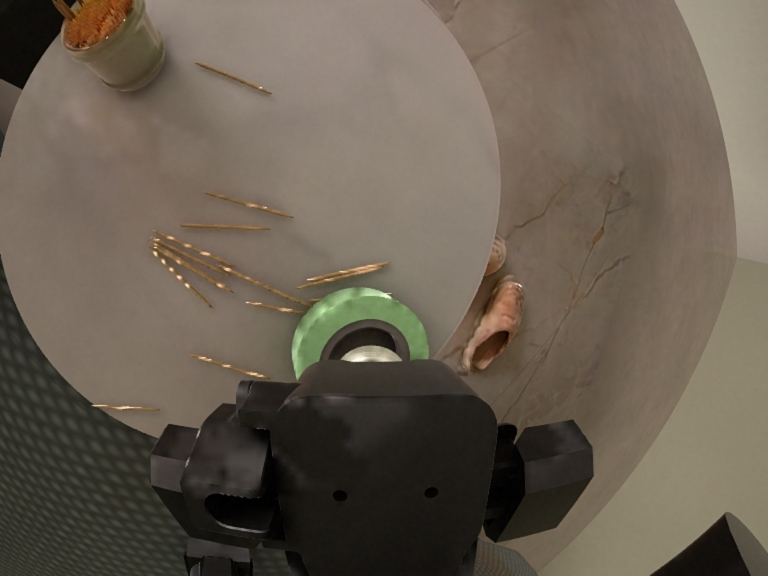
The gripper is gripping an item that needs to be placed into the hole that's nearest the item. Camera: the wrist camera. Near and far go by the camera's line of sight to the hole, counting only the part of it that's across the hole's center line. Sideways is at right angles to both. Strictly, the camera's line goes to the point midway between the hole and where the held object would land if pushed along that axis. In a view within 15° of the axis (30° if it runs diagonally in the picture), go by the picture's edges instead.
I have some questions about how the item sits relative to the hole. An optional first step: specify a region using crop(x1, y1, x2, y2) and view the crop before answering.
crop(280, 280, 440, 440)
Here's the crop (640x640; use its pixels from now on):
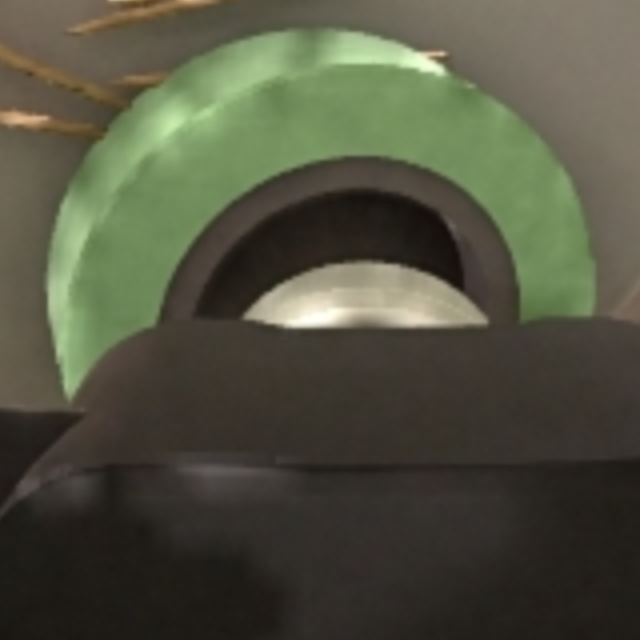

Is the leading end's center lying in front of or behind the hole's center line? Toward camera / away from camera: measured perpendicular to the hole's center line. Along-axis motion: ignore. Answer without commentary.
Behind

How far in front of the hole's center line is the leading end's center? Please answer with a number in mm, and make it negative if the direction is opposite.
-4.5

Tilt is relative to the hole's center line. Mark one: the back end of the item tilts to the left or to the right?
left

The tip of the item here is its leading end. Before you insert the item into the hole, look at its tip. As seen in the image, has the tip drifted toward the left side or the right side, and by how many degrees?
The right side, 15 degrees

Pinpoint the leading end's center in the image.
[363, 394]

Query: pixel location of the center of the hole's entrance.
[344, 338]

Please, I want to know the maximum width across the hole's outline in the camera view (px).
314

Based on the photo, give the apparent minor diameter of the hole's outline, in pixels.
271

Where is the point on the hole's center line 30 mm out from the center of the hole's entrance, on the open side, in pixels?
[405, 423]

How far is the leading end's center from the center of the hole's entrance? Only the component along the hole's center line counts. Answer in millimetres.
10.2 mm

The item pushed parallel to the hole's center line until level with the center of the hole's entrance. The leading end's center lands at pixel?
[344, 366]
